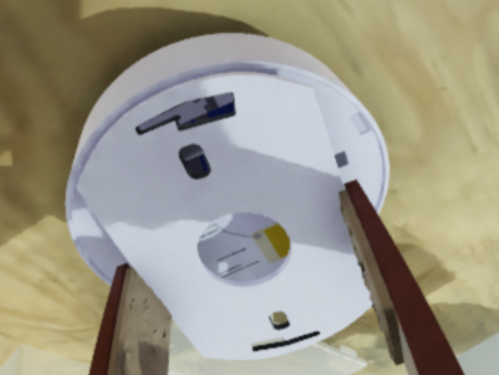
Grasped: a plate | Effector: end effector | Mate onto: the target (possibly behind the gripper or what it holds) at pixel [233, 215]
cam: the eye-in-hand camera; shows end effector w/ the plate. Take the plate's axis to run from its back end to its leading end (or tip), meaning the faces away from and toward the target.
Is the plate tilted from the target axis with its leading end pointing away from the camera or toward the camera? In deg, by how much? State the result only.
away, 11°
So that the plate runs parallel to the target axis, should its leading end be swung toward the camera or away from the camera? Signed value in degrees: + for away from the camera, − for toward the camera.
-11
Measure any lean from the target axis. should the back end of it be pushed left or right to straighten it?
right
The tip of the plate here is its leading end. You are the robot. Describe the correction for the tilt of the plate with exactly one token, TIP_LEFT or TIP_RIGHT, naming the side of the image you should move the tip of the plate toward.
TIP_LEFT
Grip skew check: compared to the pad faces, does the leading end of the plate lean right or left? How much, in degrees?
Can't tell exactly from this view: probably between 34° left and 7° right. I'd look again from closer, or from another side.
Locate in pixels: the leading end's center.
(242, 248)
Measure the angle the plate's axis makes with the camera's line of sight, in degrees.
39°
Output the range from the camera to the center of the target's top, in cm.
12.3 cm
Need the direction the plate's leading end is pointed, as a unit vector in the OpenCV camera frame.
[-0.08, -0.66, 0.75]
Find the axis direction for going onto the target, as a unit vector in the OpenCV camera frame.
[-0.23, -0.77, 0.60]
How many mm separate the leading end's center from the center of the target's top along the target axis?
13.9 mm
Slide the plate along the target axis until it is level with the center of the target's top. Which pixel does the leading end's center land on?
(234, 213)
